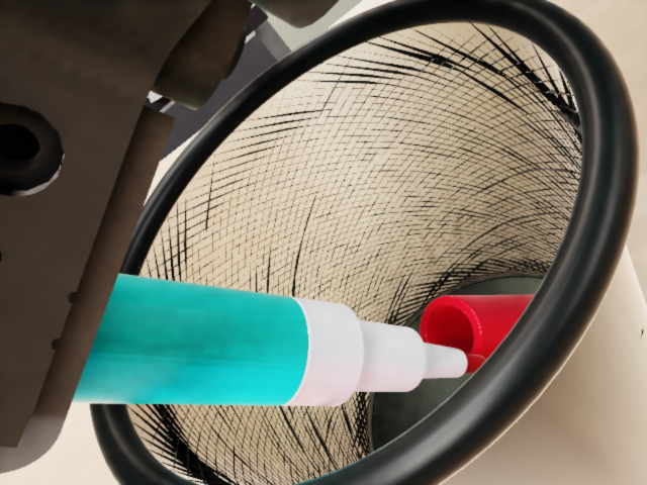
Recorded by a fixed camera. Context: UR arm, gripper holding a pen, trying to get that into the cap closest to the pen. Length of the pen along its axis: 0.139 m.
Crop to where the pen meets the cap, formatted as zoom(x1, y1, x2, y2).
zoom(287, 125, 647, 485)
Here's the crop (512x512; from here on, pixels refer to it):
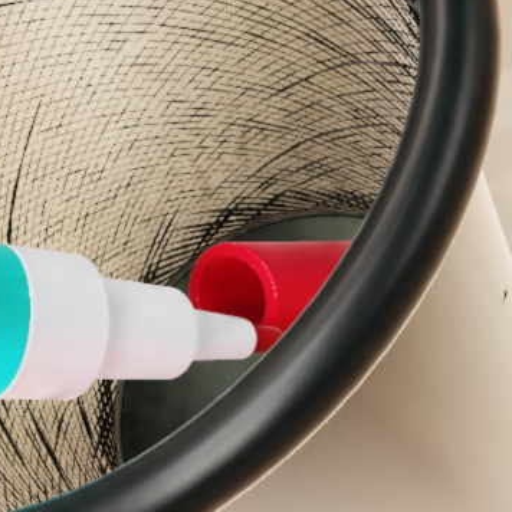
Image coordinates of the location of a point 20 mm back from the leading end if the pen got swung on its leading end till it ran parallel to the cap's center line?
(179, 361)
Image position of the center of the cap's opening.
(229, 297)
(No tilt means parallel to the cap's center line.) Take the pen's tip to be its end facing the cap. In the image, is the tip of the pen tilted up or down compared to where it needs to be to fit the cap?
down
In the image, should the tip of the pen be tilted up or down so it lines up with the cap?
up
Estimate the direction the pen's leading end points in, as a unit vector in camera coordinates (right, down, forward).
[0.84, 0.17, 0.51]
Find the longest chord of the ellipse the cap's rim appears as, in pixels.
84
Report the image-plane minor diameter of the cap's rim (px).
65
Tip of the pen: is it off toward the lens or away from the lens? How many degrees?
Toward the lens, 4°
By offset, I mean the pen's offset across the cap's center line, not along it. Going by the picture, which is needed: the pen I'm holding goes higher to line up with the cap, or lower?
higher
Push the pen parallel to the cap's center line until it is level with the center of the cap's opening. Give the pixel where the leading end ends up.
(298, 337)
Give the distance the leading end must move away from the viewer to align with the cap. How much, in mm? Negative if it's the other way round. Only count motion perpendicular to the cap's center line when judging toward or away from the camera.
10.2
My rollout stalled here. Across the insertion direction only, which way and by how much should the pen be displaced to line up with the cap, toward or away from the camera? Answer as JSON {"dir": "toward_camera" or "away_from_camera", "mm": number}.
{"dir": "away_from_camera", "mm": 10.2}
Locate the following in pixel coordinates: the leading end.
(279, 341)
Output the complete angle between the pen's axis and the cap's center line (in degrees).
11
